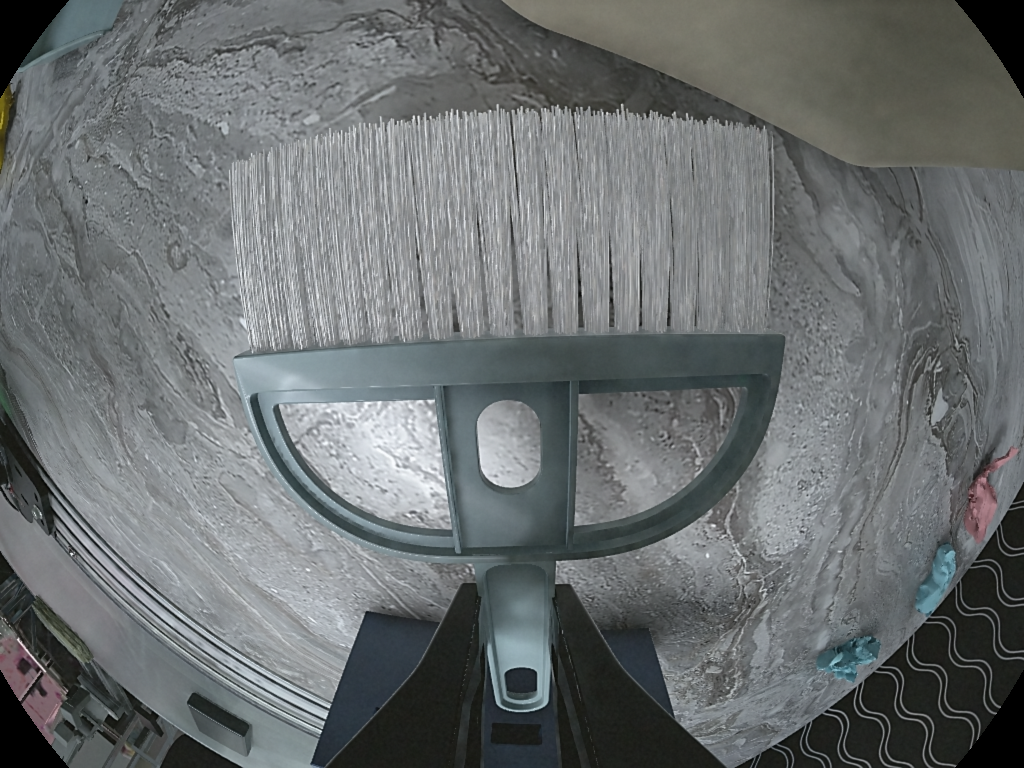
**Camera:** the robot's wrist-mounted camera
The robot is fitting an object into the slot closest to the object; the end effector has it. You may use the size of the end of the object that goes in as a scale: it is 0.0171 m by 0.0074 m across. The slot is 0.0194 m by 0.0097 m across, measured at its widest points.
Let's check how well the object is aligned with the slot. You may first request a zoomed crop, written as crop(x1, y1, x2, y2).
crop(440, 568, 640, 768)
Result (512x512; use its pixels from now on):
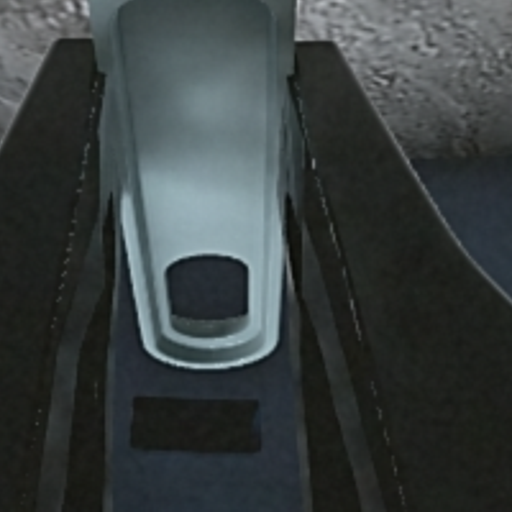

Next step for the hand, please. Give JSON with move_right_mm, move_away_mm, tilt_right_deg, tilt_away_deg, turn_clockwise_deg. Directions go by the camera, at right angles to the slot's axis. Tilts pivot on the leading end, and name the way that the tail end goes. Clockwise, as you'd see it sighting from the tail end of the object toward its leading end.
{"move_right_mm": 0.2, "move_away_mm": -1.8, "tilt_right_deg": 7, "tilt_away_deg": 3, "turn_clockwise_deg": 1}

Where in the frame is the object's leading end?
[212, 347]

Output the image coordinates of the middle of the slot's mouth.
[196, 425]

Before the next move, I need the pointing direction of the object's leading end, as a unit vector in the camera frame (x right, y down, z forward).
[0.05, 0.94, 0.33]

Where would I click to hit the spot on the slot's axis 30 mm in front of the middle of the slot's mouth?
[215, 344]

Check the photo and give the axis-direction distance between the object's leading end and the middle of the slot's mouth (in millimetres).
26 mm

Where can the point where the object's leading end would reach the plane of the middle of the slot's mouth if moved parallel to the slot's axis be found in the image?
[197, 415]
